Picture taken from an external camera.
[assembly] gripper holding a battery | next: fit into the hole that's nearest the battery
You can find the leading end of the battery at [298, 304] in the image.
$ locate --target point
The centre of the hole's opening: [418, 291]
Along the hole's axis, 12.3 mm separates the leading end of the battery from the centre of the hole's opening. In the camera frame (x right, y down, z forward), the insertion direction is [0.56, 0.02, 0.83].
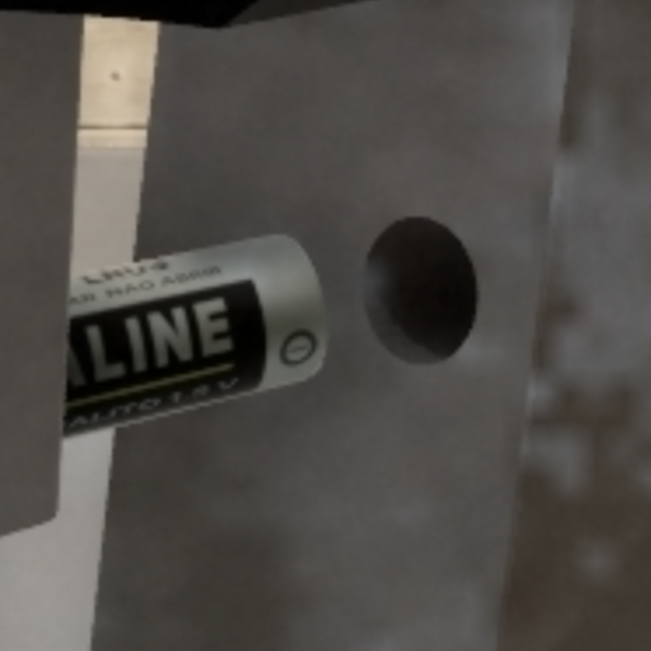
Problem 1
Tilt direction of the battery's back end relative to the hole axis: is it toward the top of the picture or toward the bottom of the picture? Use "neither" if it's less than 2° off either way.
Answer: down
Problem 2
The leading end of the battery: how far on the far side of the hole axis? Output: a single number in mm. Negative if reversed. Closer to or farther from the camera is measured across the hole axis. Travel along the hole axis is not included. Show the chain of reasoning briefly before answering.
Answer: Leading end at [298, 304], hole at [418, 291]
Gap along the axis ≈ 12.3 mm
Pushed straight in, it lands at [411, 288]
Its miss has a component of 6.5 px further from the camera
Scale that way ≈ 10.41 px/mm
Offset = 6.5 / 10.41 = 0.6 mm
=> 0.6
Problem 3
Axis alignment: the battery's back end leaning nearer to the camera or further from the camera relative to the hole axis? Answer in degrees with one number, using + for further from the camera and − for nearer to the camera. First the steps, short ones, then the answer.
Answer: If it were straight, the battery would be seen about 43° from end-on
It's seen about 65° from end-on
Its back end leans 65 - 43 = 22° further from the camera, so its leading end points nearer to the camera
=> 22
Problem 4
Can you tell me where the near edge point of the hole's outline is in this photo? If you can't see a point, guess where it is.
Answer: [477, 282]
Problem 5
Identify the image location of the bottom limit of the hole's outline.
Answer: [428, 365]
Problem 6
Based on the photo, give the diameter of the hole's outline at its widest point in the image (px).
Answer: 149
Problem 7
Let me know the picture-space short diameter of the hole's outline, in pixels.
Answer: 114
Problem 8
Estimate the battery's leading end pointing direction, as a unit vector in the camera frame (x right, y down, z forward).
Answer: [0.82, -0.12, 0.56]
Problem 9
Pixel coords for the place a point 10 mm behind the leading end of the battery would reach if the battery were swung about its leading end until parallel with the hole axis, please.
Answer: [193, 320]
